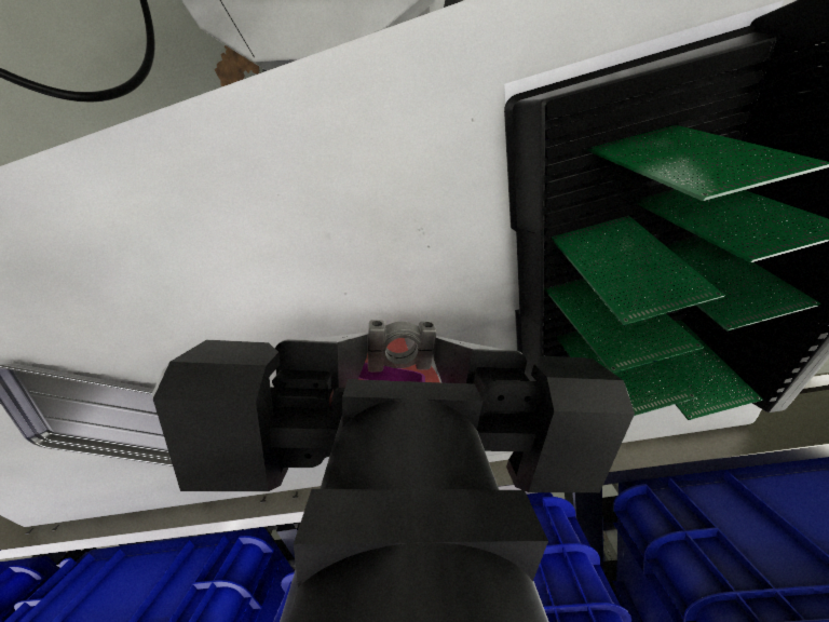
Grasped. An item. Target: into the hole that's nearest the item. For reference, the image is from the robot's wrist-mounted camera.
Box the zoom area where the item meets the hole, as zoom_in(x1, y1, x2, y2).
zoom_in(330, 300, 470, 440)
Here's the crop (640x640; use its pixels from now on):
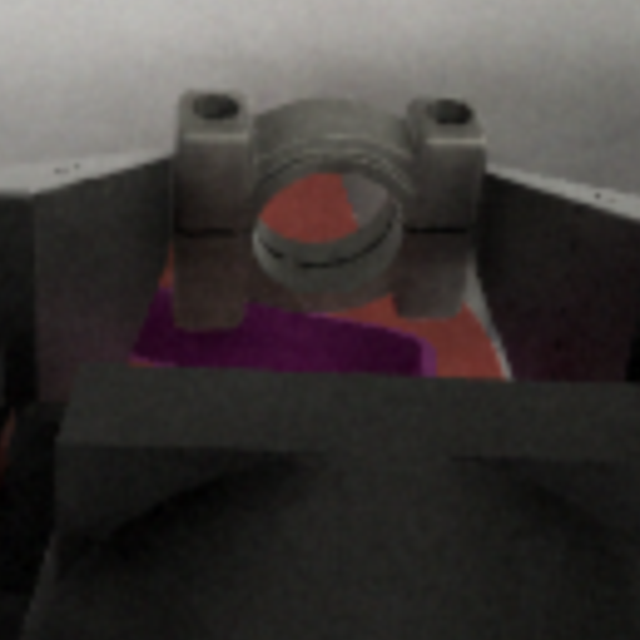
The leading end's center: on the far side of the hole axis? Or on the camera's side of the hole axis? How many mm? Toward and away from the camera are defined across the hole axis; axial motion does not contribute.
5.2 mm to the camera's side
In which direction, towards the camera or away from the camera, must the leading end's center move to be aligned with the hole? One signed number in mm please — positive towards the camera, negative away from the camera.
-5.2
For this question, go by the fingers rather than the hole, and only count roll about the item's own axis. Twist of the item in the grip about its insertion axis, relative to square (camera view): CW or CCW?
CCW
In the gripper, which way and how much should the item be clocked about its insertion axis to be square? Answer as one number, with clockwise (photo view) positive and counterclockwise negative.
7°
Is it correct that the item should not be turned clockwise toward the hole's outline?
No
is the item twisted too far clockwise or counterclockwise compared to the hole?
counterclockwise
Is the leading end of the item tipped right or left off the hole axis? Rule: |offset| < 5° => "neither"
Right
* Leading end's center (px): [314, 304]
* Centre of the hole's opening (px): [283, 345]
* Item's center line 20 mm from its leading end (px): [323, 209]
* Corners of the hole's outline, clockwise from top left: [146, 284], [420, 335], [425, 409], [129, 356]
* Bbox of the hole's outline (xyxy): [129, 284, 425, 409]
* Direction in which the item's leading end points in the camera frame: [-0.10, 0.88, 0.46]
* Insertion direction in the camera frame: [-0.26, 0.85, 0.46]
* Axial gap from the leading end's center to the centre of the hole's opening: 15.6 mm
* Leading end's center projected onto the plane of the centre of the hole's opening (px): [294, 370]
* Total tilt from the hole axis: 9°
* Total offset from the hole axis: 6.1 mm
